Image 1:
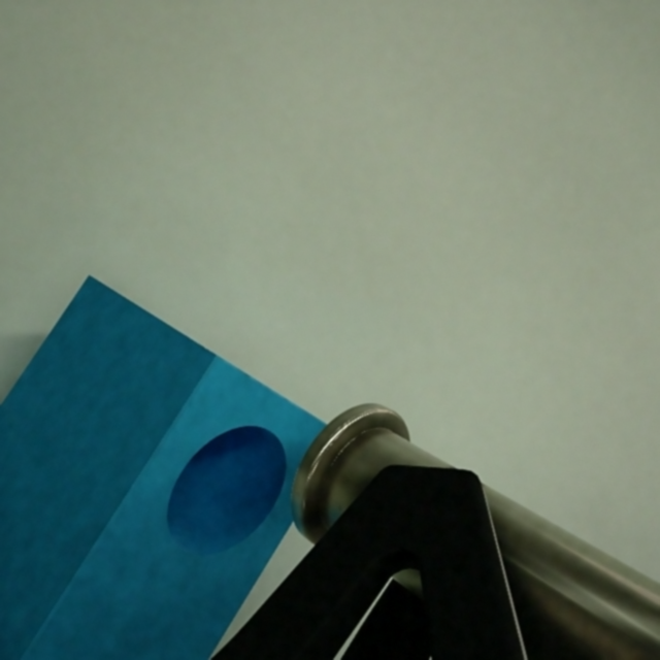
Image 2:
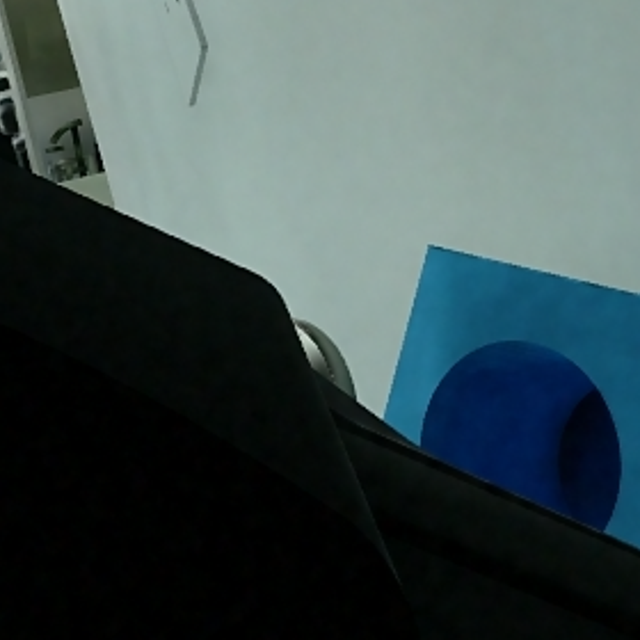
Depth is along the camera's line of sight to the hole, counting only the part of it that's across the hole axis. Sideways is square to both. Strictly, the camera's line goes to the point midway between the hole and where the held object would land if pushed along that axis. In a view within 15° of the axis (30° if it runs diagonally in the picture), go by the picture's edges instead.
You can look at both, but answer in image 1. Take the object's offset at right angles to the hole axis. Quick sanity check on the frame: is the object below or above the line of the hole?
Above
